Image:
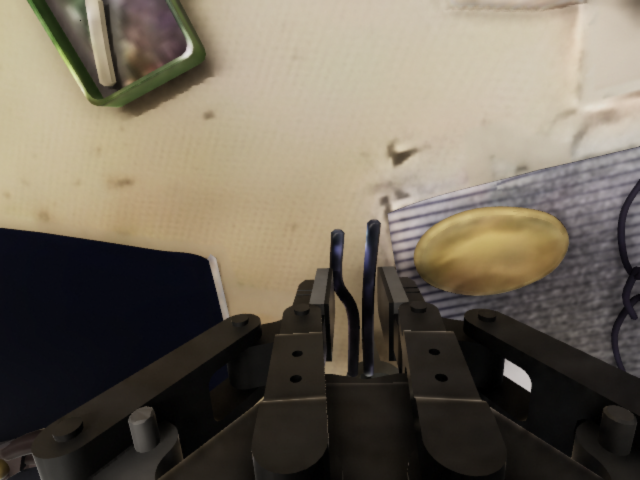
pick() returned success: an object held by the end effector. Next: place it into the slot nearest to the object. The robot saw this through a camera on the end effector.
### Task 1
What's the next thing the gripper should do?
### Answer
Shift the object 6 mm right and 2 mm away from the camera. Then guide it straight in.
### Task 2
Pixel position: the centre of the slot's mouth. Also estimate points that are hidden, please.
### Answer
(374, 377)
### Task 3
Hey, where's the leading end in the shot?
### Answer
(360, 376)
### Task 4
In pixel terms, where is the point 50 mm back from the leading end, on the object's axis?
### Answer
(362, 275)
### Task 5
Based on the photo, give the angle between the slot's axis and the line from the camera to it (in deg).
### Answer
52°
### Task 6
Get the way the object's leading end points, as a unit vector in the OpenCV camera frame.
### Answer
[0.01, 0.96, 0.29]
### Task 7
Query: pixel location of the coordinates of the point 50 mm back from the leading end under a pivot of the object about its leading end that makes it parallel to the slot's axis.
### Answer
(359, 276)
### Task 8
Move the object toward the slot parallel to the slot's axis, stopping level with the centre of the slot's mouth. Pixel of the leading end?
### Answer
(360, 379)
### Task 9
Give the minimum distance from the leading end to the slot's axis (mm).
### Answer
7 mm
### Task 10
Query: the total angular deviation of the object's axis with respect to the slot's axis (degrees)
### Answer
2°
